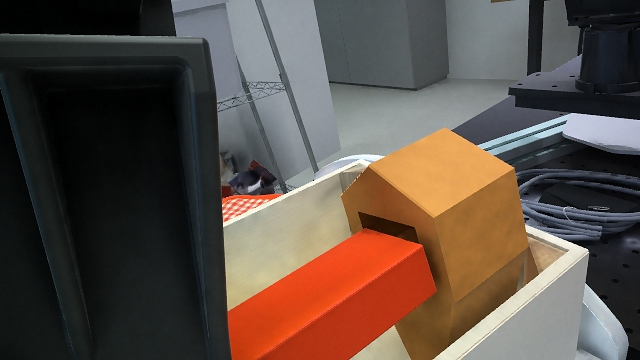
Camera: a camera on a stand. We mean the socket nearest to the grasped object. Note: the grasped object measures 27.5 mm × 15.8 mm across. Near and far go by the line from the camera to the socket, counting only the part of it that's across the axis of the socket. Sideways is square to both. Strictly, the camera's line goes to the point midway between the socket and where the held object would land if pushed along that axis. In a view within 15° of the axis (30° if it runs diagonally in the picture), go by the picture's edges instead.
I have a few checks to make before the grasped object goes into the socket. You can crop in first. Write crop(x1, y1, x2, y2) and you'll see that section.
crop(250, 20, 590, 360)
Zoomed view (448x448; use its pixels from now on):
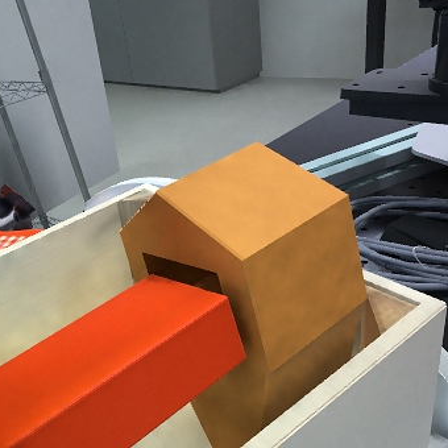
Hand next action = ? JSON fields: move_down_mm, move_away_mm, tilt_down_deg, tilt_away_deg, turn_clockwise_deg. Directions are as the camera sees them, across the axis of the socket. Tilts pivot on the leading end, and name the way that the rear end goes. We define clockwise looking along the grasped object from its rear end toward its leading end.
{"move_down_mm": -5.3, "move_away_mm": 5.8, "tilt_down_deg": -1, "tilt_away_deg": -1, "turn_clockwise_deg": 2}
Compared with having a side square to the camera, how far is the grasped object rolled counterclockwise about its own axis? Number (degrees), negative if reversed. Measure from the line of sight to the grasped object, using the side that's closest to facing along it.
-32.9
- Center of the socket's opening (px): (184, 292)
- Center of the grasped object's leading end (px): (196, 312)
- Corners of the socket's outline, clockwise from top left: (141, 251), (217, 272), (235, 340), (158, 308)
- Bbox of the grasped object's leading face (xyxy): [152, 272, 248, 359]
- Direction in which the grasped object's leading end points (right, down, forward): [0.81, -0.41, 0.41]
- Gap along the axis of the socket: 4 mm
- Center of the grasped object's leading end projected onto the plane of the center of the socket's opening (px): (207, 305)
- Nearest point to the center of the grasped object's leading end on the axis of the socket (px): (173, 299)
